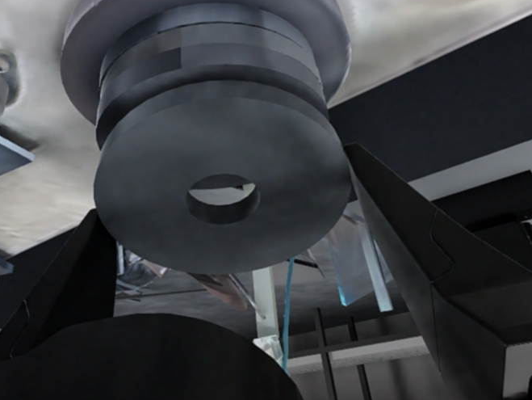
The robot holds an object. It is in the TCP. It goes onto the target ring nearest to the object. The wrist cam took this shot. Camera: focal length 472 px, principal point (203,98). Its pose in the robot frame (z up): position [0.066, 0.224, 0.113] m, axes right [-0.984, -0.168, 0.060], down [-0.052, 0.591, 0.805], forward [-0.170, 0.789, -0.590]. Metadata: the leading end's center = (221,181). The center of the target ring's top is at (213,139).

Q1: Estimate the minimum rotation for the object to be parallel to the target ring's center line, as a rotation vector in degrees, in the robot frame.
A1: [-17, -5, 0]
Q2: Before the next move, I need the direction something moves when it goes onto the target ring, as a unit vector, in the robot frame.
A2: [0.00, 0.00, -1.00]
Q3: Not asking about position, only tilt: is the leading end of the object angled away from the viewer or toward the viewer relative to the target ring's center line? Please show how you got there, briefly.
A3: If it were straight, the object would be seen about 64° from end-on
It's seen about 47° from end-on
Its rear end leans 64 - 47 = 17° toward the viewer, so its leading end points away from the viewer
Final answer: away
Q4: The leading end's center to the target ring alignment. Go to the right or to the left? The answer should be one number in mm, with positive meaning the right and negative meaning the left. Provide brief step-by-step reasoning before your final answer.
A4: Leading end at (221,181), target ring at (213,139)
Gap along the axis ≈ 15.1 mm
Pushed straight on, it lands at (217,138)
Its miss has a component of 3.9 px to the right
Scale that way ≈ 3.1 px/mm
Offset = 3.9 / 3.1 = 1.3 mm
Final answer: -1.3
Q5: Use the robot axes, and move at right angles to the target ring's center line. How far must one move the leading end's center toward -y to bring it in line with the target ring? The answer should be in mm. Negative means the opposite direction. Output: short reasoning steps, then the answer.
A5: Move to the right ≈ -1.3 mm, along [-0.97, -0.23, 0.00]
Move away from the viewer ≈ 0.1 mm, along [-0.23, 0.97, 0.00]
y: -1.3 × -0.23 + 0.1 × 0.97 = 0.4 mm
Final answer: -0.4
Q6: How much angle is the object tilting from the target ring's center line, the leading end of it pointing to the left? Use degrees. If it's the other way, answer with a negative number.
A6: -1
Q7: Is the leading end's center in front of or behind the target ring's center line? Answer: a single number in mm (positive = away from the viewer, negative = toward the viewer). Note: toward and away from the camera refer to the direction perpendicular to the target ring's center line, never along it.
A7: -0.1
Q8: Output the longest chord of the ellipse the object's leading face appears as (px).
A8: 246 px
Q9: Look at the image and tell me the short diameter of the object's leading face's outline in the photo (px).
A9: 174 px
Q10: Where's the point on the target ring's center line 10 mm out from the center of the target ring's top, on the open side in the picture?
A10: (215,166)
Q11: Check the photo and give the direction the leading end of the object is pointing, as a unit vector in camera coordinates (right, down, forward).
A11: [-0.03, -0.60, 0.80]
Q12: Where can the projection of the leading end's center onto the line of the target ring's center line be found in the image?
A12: (217,181)
